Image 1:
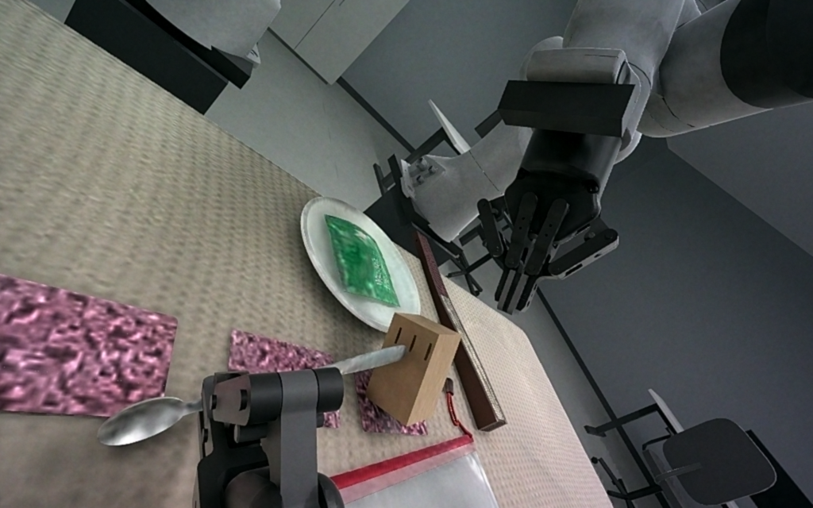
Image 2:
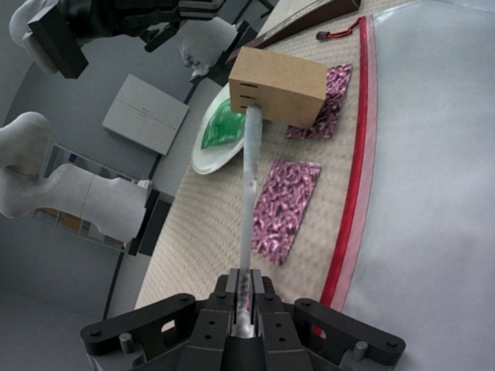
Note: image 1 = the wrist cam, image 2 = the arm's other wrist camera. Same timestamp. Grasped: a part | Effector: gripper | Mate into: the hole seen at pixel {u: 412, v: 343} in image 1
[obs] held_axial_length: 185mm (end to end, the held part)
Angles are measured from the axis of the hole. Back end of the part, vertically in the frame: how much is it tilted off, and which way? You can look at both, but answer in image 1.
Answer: 7°, down
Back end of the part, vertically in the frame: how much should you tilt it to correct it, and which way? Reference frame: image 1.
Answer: 7°, up
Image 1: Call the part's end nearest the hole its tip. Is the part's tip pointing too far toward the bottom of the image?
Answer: No
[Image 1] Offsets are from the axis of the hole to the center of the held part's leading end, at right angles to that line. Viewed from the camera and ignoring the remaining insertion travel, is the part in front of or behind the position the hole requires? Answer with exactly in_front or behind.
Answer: behind
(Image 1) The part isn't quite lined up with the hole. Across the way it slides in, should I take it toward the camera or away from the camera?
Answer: toward
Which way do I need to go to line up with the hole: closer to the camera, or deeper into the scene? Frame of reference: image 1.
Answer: Closer to the camera.
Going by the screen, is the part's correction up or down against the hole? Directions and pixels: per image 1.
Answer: The correction is up on the screen.
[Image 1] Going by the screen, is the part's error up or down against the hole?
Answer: The error is down on the screen.
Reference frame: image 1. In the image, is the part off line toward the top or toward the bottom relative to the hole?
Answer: Toward the bottom
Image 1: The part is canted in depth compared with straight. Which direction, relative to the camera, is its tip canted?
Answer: Toward the camera
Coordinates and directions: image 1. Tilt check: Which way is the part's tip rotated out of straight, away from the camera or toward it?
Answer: The tip is rotated 8° toward the camera.
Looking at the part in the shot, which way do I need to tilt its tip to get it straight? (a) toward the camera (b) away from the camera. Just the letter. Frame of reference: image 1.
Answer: b
